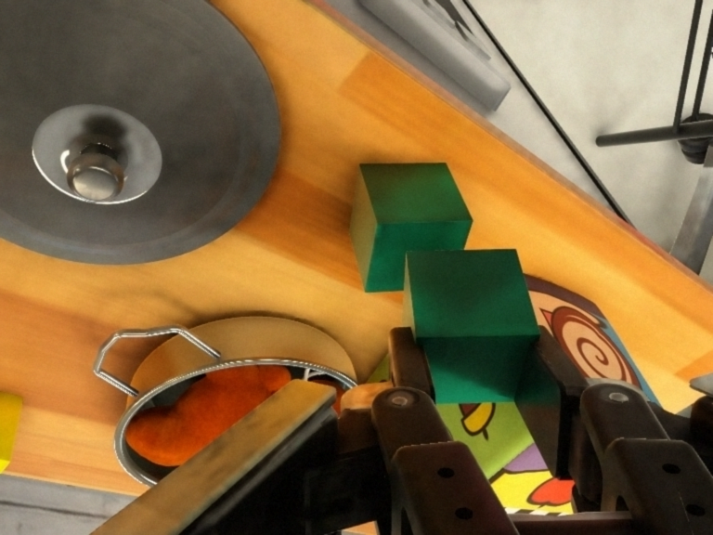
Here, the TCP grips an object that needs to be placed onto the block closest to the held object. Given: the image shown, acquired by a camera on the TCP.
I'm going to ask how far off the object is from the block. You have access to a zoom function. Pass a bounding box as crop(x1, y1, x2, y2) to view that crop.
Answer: crop(290, 150, 570, 430)
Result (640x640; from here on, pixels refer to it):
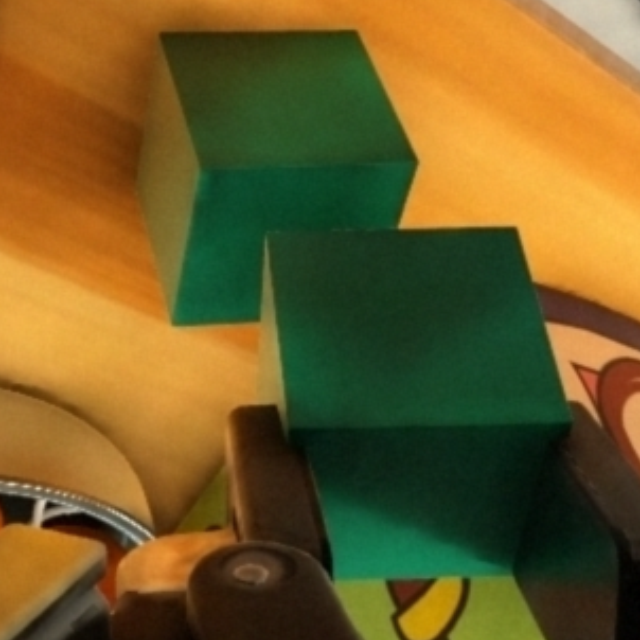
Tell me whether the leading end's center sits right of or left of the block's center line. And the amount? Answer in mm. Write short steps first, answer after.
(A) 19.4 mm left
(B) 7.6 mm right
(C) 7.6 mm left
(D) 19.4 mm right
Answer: Leading end at [379, 311], block at [291, 248]
Gap along the axis ≈ 18.3 mm
Pushed straight on, it lands at [339, 211]
Its miss has a component of 57.6 px right
Scale that way ≈ 7.6 px/mm
Offset = 57.6 / 7.6 = 7.6 mm
Final answer: B
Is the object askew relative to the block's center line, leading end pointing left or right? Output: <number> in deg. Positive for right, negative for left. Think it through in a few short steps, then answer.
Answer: Leading end at [379, 311]
20 mm back along its center line: [403, 441]
If it were straight, that would be at [430, 437]
The difference has a component of 26.7 px left
At about 8.88 px/mm, that's 26.7 / 8.88 = 3.0 mm
Its tail end leans asin(3.0 / 20) = 9° that way, so its leading end points right
Final answer: 9
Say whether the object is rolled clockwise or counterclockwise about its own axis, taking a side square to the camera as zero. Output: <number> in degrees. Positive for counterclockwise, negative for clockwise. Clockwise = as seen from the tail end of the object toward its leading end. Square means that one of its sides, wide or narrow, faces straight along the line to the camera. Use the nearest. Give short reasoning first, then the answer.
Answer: Across its leading end, its midline runs from [260, 314] to [498, 308]
Square to the camera, that would run from [261, 331] to [500, 290]
So it's rolled about 13° clockwise
Final answer: -13
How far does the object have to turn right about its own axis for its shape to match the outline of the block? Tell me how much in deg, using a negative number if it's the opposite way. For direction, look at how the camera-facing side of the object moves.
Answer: 7
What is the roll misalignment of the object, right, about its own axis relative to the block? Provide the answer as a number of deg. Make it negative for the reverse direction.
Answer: -7
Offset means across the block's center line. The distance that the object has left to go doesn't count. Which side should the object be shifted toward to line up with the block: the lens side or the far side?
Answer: the far side
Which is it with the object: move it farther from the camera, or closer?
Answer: Move it farther from the camera, 3.4 mm.
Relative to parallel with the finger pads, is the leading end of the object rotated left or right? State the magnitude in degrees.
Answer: Left, 1°
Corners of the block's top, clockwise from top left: [200, 167], [422, 160], [371, 318], [170, 329]
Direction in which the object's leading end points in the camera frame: [-0.03, -0.72, 0.70]
